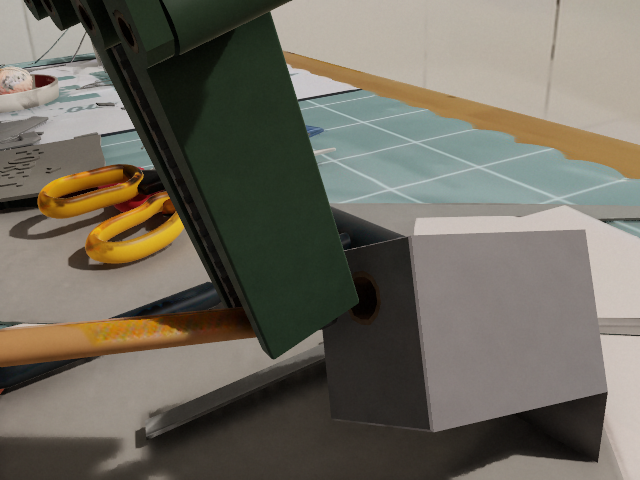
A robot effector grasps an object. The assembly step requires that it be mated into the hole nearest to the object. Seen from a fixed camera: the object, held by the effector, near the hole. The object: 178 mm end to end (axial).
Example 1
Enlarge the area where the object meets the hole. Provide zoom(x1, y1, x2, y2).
zoom(210, 210, 410, 410)
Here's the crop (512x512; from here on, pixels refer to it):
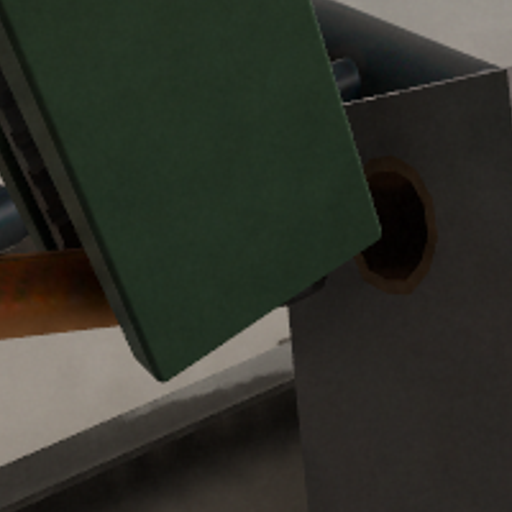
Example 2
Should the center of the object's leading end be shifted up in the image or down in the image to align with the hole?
Up
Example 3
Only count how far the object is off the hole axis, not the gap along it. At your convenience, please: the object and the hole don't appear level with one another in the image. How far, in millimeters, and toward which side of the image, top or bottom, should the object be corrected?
Toward the top, 2.9 mm
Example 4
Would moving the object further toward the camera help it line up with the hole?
Yes
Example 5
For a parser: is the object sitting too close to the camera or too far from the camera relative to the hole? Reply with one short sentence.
It is too far from the camera.
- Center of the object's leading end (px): x=309, y=265
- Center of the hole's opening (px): x=389, y=226
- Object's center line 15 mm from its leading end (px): x=168, y=278
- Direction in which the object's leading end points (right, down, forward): [0.84, -0.02, 0.54]
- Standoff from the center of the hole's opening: 6.5 mm
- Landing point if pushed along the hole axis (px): x=366, y=259
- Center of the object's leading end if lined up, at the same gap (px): x=331, y=231
